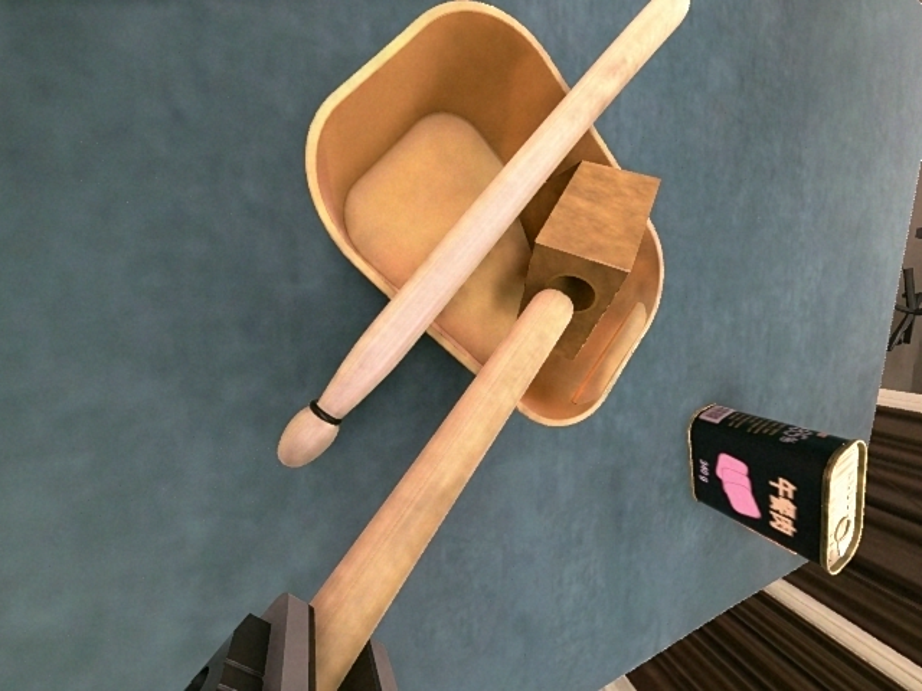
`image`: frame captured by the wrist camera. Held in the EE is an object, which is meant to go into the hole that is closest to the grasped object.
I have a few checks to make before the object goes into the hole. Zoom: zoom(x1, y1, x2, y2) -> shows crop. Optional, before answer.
zoom(440, 240, 650, 450)
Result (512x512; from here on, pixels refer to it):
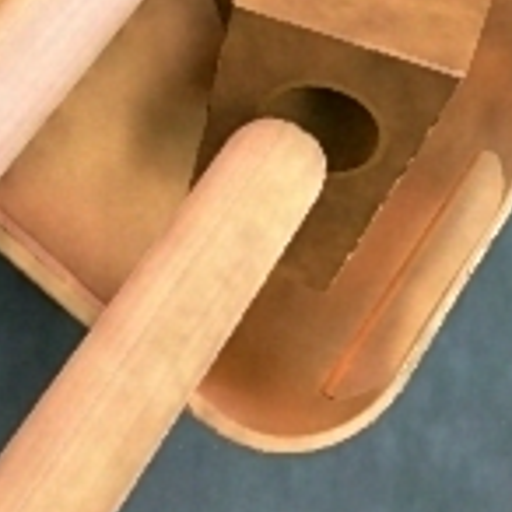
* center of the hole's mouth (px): (318, 131)
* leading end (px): (285, 148)
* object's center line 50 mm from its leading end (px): (110, 406)
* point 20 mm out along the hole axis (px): (275, 230)
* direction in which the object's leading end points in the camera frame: [0.57, -0.70, 0.42]
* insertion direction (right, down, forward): [0.47, -0.76, 0.45]
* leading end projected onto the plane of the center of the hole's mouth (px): (291, 135)
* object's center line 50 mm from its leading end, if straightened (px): (154, 431)
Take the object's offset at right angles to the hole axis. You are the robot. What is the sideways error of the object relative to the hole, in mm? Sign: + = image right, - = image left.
-3 mm
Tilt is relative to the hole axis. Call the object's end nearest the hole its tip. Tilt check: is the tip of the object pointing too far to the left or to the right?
right
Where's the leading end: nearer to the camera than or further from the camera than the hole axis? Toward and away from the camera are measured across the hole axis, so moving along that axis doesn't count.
further
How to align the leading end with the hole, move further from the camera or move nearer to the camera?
nearer
